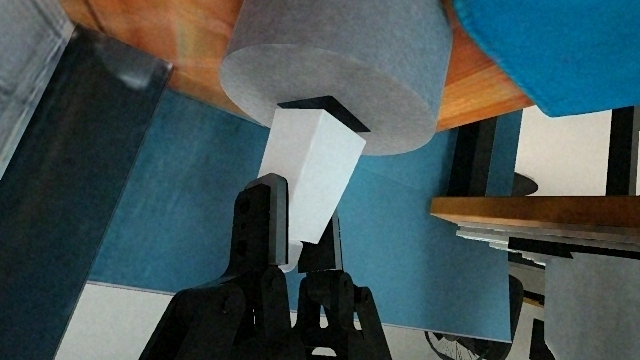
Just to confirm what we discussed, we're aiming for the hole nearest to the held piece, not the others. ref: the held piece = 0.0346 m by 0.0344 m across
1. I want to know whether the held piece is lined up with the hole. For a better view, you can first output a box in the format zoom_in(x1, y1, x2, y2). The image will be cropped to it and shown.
zoom_in(230, 60, 420, 250)
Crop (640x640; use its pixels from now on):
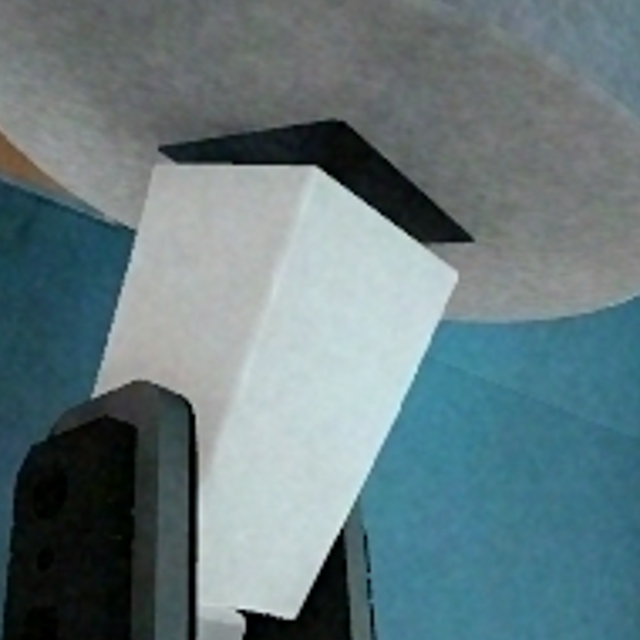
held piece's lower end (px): (308, 216)
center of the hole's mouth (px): (317, 195)
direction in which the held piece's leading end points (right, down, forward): [0.33, -0.94, 0.08]
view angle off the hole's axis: 67°
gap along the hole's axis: 0.0037 m
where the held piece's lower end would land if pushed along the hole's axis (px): (314, 193)
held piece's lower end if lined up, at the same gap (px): (310, 217)
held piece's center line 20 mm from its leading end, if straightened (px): (272, 345)

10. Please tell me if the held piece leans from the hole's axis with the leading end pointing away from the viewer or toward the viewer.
toward

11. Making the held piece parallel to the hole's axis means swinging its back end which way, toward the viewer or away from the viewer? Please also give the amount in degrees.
6° toward

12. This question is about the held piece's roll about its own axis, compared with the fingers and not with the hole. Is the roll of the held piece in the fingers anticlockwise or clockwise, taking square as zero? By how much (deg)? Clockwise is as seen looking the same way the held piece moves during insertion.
2° anticlockwise
